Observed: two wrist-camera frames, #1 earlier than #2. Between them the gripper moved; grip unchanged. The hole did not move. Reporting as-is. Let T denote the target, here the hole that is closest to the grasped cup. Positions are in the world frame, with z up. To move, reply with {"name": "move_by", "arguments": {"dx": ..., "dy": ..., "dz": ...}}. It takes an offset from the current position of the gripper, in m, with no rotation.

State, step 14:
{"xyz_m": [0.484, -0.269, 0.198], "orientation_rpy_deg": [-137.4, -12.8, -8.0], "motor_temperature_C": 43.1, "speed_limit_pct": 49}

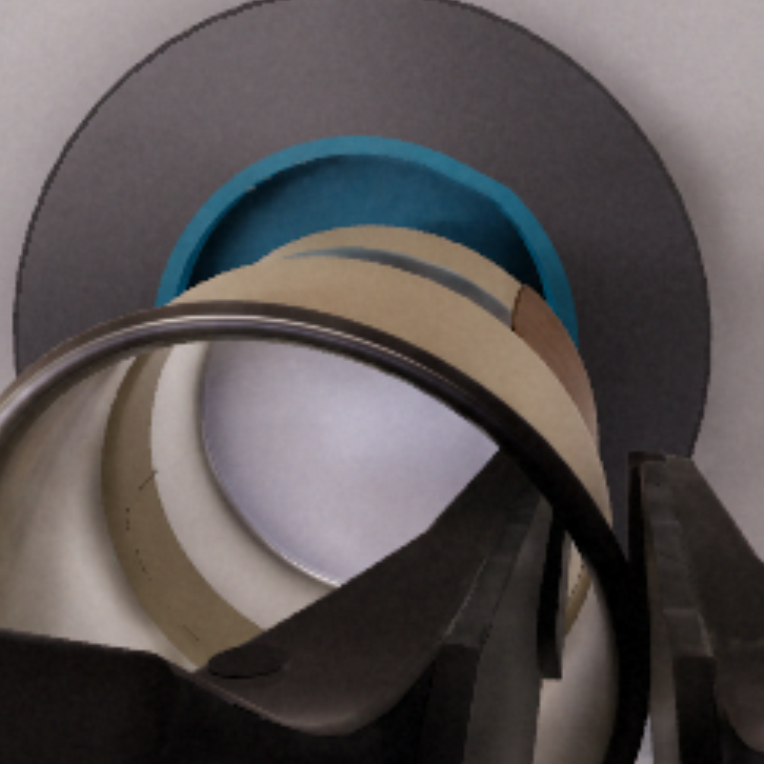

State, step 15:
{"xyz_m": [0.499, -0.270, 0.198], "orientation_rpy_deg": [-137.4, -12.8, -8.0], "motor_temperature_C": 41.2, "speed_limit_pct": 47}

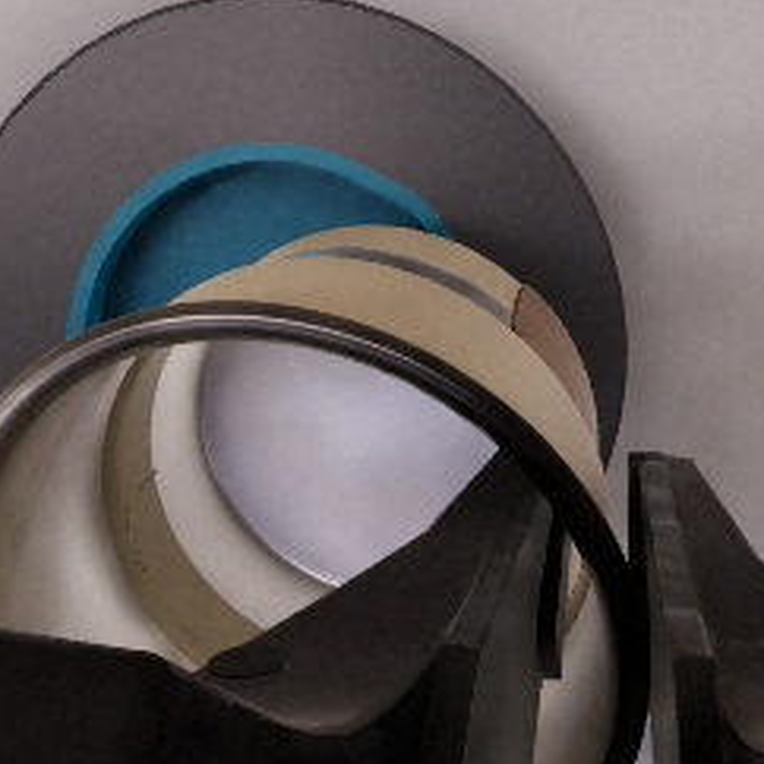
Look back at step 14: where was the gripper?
[0.484, -0.269, 0.198]
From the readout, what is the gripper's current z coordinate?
0.198
